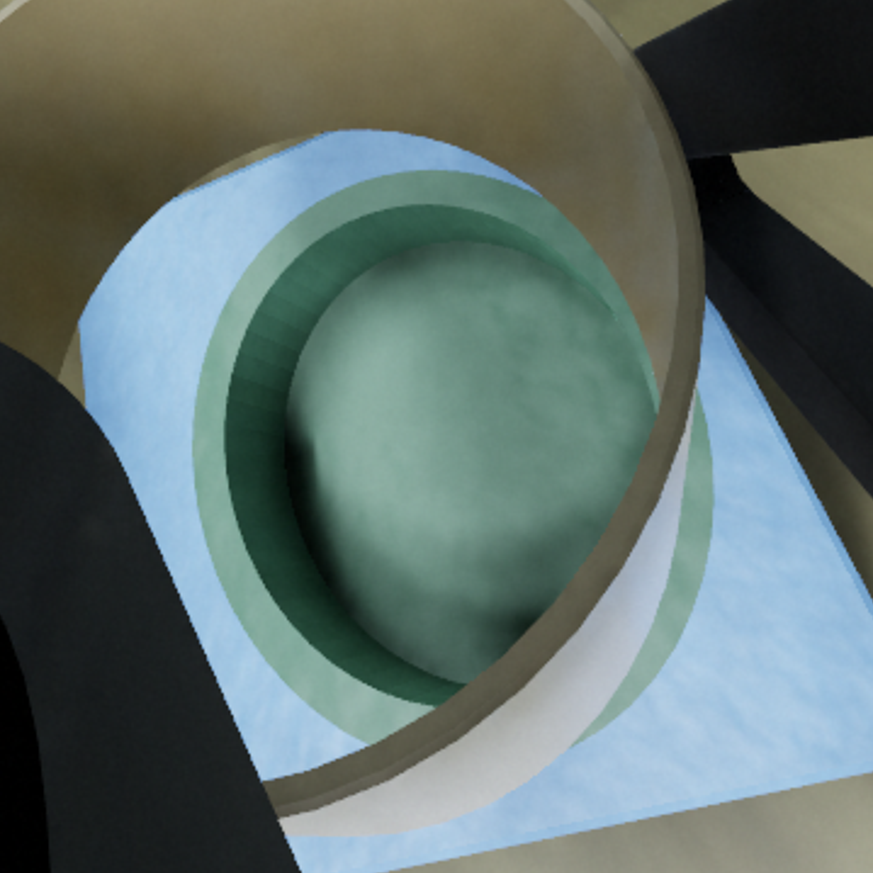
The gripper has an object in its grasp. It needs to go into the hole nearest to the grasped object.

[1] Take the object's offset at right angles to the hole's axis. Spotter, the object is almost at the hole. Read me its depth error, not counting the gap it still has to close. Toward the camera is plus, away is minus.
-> +7.6 mm
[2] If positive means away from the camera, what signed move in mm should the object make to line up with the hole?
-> +7.6 mm
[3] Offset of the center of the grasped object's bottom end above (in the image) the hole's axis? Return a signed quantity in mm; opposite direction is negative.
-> -0.4
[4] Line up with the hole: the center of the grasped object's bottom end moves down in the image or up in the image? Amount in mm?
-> 0.4 mm up
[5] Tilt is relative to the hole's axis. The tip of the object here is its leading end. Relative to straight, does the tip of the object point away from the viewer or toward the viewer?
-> away
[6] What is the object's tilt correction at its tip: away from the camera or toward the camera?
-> The tip needs 4° toward the camera.
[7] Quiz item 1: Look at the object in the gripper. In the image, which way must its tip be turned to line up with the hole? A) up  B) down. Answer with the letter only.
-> A
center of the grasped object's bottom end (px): [327, 392]
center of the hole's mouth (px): [419, 423]
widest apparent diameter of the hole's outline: 507 px
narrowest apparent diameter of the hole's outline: 432 px
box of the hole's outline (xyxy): [224, 205, 662, 707]
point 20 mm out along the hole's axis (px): [383, 409]
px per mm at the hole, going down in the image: 6.0
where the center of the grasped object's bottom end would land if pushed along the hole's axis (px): [459, 440]
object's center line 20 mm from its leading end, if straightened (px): [257, 367]
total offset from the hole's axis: 7.7 mm
